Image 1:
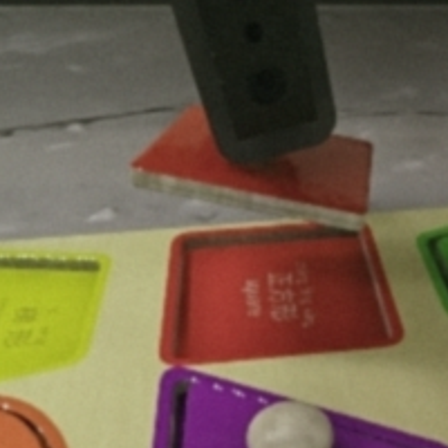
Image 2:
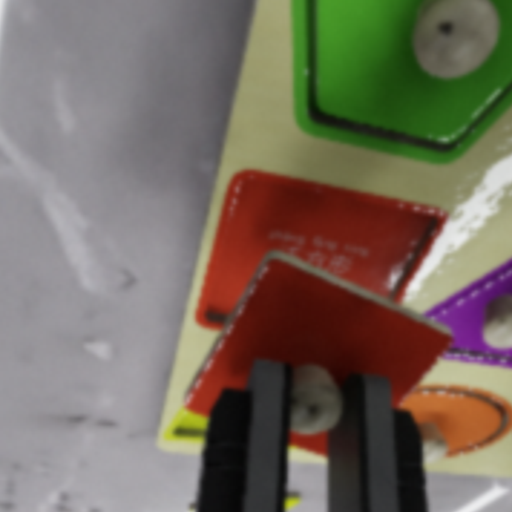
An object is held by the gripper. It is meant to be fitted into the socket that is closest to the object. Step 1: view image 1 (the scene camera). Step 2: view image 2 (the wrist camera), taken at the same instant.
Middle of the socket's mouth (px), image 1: (277, 282)
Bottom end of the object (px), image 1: (265, 169)
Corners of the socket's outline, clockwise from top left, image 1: (181, 236), (360, 223), (395, 338), (169, 359)
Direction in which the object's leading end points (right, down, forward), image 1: [-0.18, 0.83, 0.53]
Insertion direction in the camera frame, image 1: [0.01, 0.78, 0.63]
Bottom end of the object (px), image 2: (314, 364)
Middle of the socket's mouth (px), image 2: (314, 273)
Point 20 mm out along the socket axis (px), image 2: (322, 340)
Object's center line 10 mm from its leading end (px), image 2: (317, 397)
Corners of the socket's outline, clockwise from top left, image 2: (241, 175), (443, 217), (368, 344), (202, 322)
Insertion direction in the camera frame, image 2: [-0.09, -0.80, 0.59]
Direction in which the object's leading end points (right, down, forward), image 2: [-0.06, -0.65, 0.76]
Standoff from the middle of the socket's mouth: 26.4 mm
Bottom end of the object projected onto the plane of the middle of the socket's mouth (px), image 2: (304, 273)
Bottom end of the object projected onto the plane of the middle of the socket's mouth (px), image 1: (274, 276)
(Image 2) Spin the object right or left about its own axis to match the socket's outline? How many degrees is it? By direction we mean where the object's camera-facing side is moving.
Left, 12.5 degrees
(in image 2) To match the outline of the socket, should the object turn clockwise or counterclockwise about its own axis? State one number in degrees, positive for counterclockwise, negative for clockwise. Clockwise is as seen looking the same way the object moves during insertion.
12.5
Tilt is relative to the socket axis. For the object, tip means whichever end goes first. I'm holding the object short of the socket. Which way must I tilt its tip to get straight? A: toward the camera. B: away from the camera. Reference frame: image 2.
A
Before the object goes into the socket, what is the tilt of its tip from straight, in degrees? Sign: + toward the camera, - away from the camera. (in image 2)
-12.7°
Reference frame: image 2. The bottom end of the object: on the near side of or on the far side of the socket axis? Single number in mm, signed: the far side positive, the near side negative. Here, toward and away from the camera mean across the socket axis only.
-0.4
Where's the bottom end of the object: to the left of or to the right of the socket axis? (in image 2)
Left
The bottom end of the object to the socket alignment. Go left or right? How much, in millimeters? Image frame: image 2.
Right, 2.4 mm
